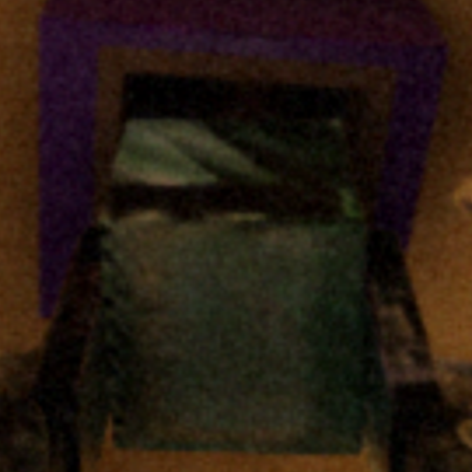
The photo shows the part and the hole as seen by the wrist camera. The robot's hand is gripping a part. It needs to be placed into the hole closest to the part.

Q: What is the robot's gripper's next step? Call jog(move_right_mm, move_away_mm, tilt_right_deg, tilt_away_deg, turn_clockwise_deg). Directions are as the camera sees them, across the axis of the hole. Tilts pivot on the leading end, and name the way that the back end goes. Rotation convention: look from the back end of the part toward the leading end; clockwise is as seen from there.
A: jog(0.0, -2.5, 1, 7, 6)
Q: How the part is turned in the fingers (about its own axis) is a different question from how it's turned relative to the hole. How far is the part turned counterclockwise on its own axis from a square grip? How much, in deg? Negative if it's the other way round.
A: 1
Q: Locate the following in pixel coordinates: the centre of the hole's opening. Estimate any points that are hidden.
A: (236, 190)
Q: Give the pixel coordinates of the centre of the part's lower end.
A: (237, 220)
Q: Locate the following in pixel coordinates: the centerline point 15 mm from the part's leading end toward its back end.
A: (236, 275)
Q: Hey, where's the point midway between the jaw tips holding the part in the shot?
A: (235, 270)
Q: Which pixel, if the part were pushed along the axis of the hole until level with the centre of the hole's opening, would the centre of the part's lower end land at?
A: (236, 201)
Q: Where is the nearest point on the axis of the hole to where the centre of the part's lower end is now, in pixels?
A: (237, 209)
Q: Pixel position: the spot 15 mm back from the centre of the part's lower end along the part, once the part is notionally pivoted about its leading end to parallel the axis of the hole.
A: (239, 285)
